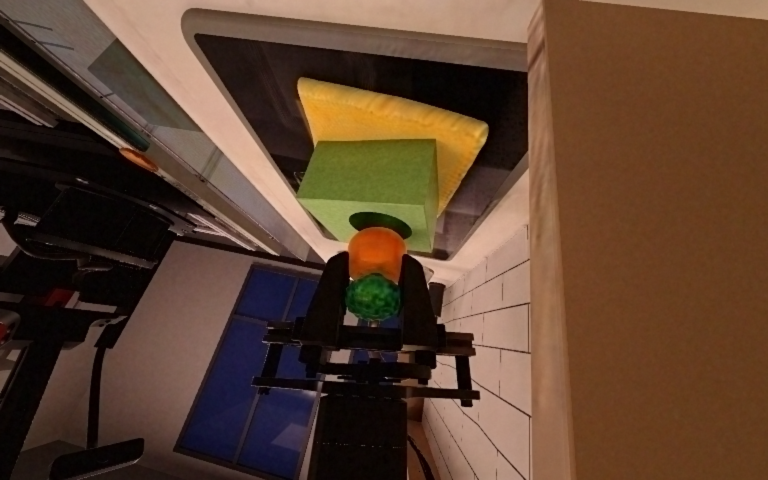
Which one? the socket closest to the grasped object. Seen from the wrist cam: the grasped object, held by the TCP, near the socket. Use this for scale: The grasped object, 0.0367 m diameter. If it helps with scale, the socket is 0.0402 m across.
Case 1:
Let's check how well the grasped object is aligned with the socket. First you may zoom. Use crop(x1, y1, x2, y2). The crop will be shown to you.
crop(290, 170, 460, 340)
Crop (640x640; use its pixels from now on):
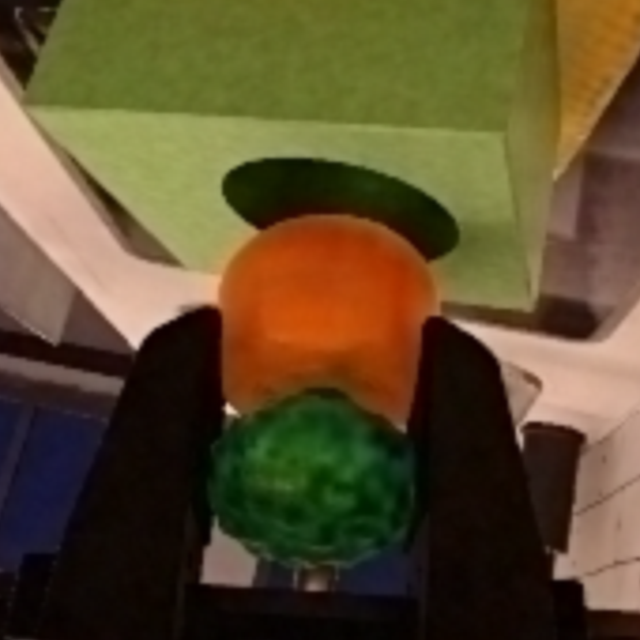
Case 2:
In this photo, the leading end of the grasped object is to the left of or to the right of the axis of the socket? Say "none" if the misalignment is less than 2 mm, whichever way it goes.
none
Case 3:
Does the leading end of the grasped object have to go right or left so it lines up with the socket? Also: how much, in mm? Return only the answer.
1 mm left
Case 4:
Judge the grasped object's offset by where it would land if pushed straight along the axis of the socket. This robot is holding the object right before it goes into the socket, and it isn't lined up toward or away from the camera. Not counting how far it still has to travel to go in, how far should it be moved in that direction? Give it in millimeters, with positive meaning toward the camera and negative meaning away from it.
+7 mm
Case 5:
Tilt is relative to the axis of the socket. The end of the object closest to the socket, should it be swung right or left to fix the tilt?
It should be swung right.
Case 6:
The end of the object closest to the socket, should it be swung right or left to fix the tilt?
It should be swung right.
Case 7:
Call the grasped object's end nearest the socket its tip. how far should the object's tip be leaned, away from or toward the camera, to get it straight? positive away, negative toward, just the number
-21°
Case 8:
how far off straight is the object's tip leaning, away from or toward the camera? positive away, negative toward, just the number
+21°
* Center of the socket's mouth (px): (339, 217)
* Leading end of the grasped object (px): (330, 277)
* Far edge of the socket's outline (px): (330, 258)
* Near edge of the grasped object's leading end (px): (341, 209)
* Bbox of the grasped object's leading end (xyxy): [232, 210, 428, 335]
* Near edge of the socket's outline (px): (352, 163)
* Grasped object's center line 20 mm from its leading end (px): (324, 375)
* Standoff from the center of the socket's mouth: 8 mm
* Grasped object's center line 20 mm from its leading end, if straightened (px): (304, 390)
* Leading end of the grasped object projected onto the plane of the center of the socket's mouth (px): (341, 234)
